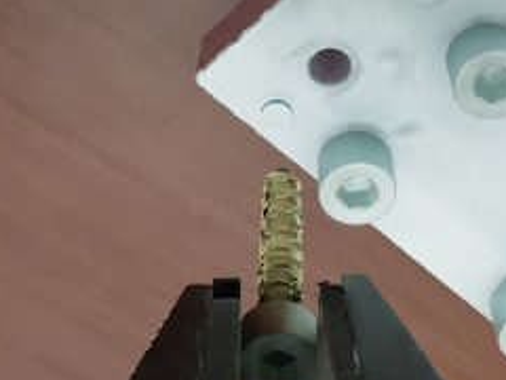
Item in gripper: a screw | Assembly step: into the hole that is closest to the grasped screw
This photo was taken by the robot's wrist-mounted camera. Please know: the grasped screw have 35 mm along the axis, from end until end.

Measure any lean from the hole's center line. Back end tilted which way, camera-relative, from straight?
Toward the camera.

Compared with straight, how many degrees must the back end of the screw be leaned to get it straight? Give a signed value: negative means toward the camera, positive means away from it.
+8.8°

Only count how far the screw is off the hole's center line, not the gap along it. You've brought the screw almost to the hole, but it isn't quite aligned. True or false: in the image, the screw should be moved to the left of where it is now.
False

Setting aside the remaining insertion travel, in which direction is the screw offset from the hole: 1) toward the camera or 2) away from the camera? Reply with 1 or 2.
1

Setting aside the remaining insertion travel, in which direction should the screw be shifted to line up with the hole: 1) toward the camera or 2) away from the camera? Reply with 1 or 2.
2
